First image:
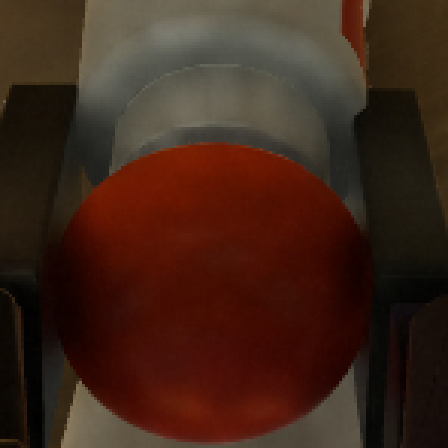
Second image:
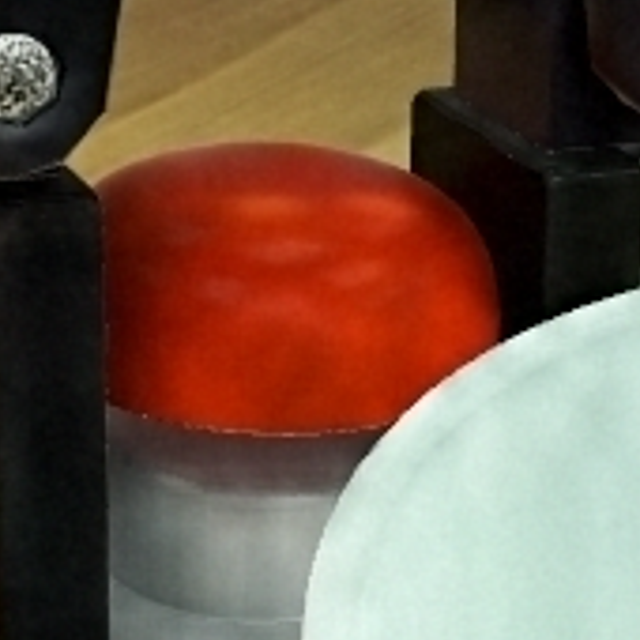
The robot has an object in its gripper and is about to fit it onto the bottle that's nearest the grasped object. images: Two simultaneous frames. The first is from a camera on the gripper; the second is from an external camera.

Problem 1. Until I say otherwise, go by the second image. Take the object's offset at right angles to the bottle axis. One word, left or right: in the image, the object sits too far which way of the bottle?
right

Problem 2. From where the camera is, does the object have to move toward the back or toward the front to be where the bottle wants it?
back

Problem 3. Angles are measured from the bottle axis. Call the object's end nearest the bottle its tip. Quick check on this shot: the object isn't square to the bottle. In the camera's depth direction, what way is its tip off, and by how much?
Toward the camera, 8°
